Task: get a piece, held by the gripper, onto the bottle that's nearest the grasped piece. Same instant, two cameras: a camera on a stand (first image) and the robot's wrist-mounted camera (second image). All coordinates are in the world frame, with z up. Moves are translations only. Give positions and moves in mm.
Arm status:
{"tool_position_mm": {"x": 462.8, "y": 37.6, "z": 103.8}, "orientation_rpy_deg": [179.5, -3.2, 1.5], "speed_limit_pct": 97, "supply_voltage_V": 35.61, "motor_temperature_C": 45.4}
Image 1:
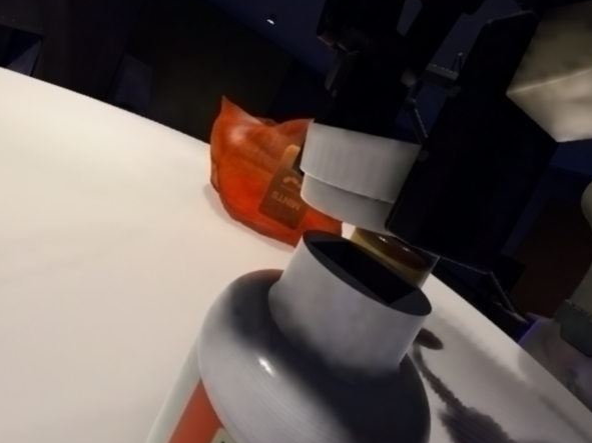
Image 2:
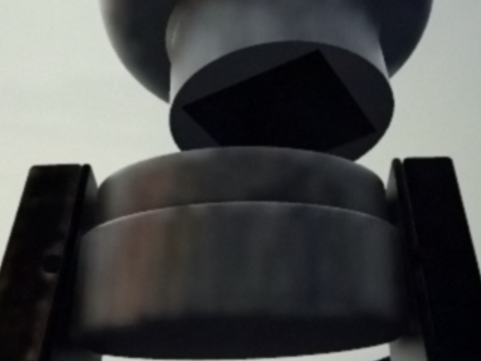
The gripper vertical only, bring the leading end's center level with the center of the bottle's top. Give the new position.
{"x": 462.8, "y": 37.6, "z": 91.5}
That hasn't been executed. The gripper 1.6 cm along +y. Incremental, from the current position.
{"x": 0.0, "y": 16.0, "z": 0.0}
